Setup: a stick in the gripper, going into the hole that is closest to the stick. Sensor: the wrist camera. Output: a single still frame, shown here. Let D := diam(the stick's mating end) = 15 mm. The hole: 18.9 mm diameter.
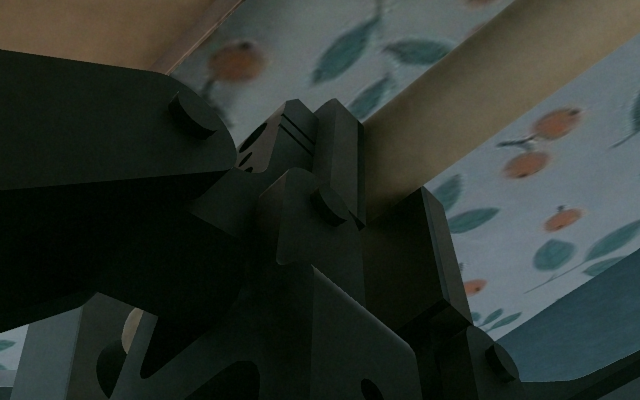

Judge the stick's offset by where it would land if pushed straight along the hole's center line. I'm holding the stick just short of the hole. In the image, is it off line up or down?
up
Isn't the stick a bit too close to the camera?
Yes
